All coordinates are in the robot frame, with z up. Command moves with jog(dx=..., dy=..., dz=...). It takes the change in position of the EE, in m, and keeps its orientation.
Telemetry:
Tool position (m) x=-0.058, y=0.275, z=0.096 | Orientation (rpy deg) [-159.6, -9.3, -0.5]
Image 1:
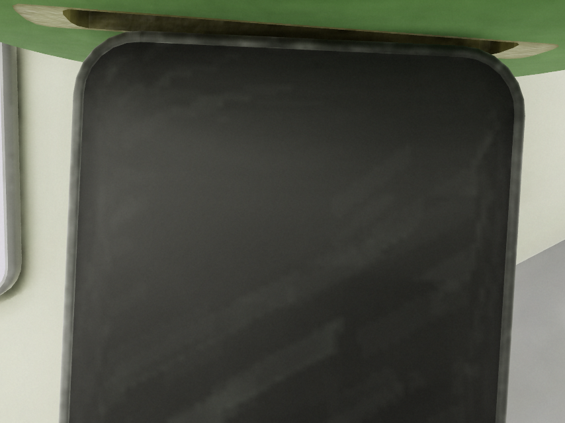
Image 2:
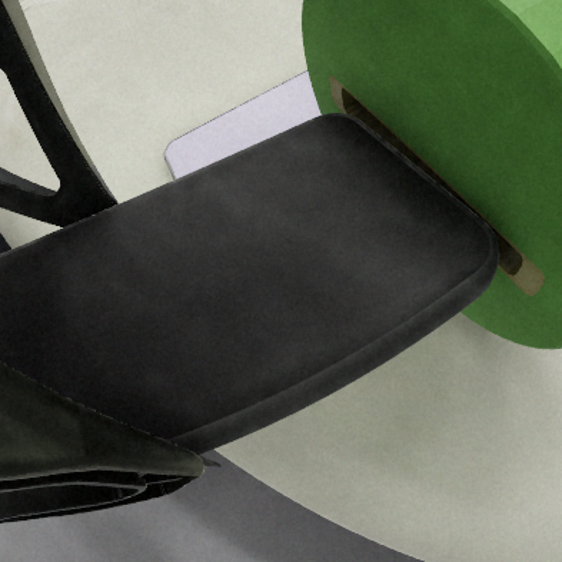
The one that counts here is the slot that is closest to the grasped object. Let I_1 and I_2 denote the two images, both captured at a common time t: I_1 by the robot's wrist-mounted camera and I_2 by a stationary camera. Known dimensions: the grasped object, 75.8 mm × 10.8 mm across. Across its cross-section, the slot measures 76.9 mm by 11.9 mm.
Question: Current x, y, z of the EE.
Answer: x=-0.058, y=0.275, z=0.096
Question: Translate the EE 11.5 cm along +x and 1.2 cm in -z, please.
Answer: jog(dx=0.115, dy=0.000, dz=-0.012)
